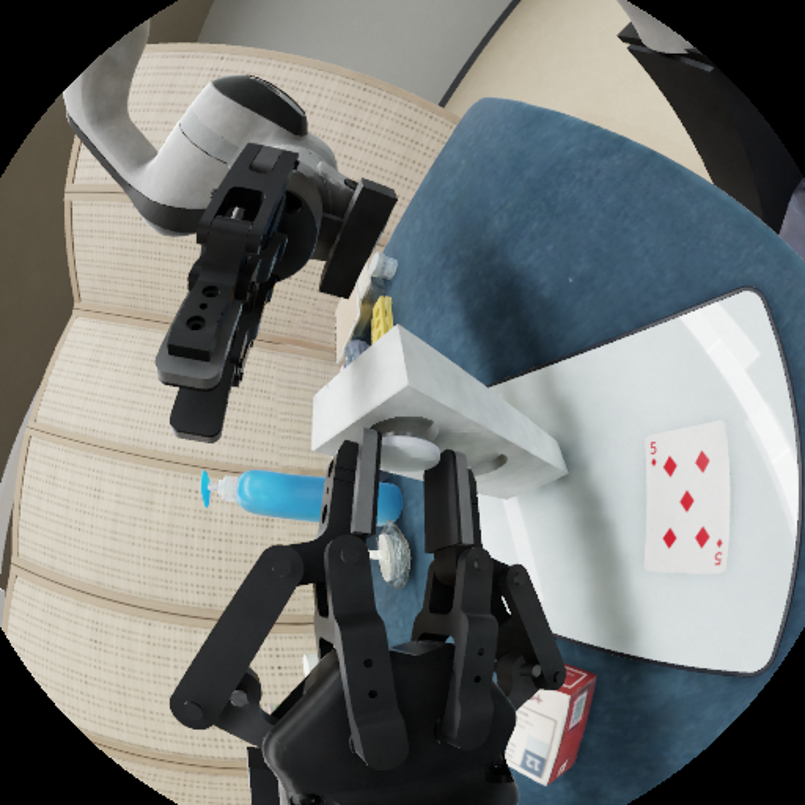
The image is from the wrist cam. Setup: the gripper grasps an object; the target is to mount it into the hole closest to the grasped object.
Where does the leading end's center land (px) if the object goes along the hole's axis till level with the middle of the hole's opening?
(401,434)

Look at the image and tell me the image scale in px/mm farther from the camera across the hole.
1.2

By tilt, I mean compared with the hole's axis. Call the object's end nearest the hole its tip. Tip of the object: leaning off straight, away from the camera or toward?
Toward

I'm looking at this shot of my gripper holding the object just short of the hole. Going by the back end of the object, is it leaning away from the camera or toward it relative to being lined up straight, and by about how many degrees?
Away from the camera, 4°

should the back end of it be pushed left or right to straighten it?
right

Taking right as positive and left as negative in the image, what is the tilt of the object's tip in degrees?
10°

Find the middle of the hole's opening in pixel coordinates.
(401,436)

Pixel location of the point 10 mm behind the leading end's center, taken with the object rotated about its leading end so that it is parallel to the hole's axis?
(405,464)

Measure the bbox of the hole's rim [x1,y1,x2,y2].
[363, 416, 438, 453]

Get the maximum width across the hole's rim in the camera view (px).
75 px

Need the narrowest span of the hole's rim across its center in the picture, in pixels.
36 px

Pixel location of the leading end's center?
(402,441)

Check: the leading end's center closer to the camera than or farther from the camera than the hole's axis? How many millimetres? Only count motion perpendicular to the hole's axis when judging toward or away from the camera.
Closer, 2 mm

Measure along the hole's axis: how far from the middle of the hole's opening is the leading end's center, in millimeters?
3 mm

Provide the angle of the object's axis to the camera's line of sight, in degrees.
67 degrees
